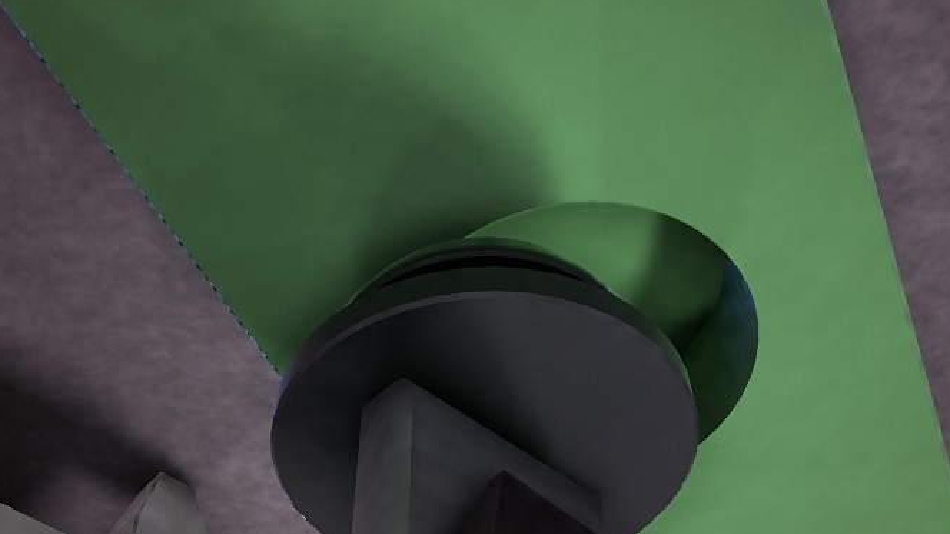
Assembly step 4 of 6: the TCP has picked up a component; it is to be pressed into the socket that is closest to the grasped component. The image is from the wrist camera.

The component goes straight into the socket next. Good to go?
Not yet. Swing the component's rear end 2° to the right and 4° toward the viewer, pivoting on its leading end. Move the component 7 mm to the right and 7 mm away from the viewer. Then guide it straight in.

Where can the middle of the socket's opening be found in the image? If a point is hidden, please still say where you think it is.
(575, 361)

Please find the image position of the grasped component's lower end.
(483, 341)

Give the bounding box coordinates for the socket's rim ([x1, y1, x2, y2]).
[388, 202, 758, 492]

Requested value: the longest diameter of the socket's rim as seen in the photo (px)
374 px

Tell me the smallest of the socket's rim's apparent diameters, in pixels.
287 px

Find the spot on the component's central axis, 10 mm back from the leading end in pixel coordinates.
(486, 435)

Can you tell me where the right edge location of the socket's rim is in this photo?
(759, 335)

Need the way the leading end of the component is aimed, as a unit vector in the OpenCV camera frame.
[-0.06, -0.64, 0.77]

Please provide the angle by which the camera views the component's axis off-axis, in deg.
43°

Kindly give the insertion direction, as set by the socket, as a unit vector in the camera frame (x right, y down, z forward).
[-0.09, -0.57, 0.81]

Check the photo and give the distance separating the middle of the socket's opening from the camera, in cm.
9.3 cm

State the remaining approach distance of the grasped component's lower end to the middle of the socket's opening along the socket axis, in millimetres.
4 mm

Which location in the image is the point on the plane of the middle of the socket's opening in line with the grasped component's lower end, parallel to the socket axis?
(480, 309)
